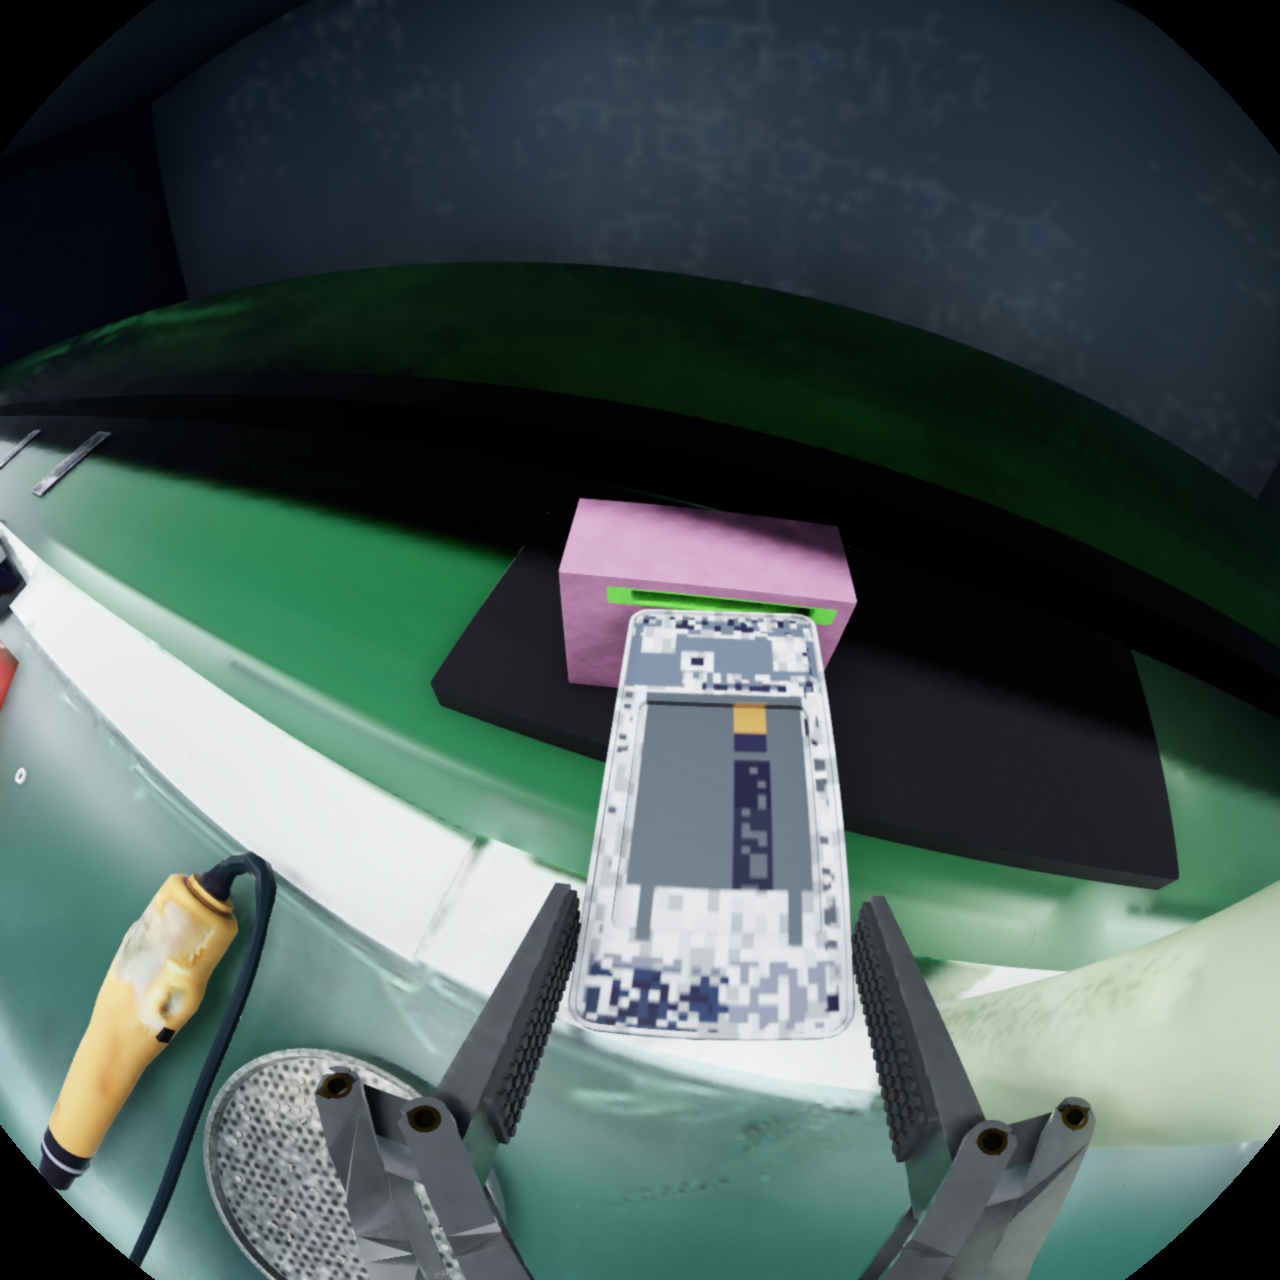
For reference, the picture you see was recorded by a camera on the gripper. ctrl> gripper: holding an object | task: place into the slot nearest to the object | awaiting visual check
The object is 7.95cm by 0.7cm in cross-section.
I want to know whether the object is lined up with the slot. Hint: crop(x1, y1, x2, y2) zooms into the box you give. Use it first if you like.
crop(410, 470, 1140, 1200)
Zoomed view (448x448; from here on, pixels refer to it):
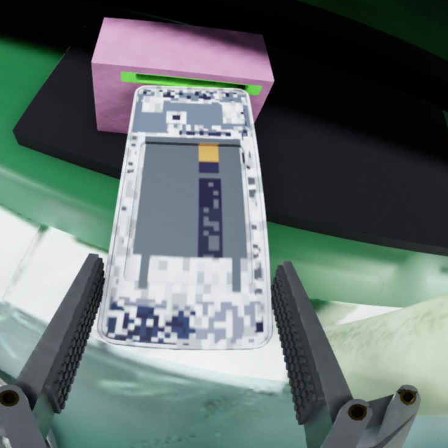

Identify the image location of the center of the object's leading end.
(192, 89)

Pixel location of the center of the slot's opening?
(192, 83)

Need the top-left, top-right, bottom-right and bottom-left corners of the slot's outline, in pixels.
(135, 73), (248, 85), (245, 93), (135, 81)

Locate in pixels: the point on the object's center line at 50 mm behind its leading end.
(192, 146)

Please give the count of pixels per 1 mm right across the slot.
1.4

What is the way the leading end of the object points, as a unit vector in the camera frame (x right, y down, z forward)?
[0.10, -0.71, 0.69]

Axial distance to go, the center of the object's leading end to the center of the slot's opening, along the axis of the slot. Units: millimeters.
2.4 mm

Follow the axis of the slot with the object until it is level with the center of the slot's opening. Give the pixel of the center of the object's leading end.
(192, 87)

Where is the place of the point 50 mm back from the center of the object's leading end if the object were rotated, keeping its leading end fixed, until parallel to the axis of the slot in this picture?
(192, 149)

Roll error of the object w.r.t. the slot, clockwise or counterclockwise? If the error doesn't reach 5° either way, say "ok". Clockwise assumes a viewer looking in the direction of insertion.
Counterclockwise

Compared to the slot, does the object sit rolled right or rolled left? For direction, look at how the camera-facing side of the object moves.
Left

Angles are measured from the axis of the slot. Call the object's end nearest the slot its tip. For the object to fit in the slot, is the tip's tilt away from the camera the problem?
Yes

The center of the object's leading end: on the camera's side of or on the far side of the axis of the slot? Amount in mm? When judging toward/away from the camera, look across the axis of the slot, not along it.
Far side, 3.9 mm

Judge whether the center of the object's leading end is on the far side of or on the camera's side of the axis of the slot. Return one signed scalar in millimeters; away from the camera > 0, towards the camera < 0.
3.9
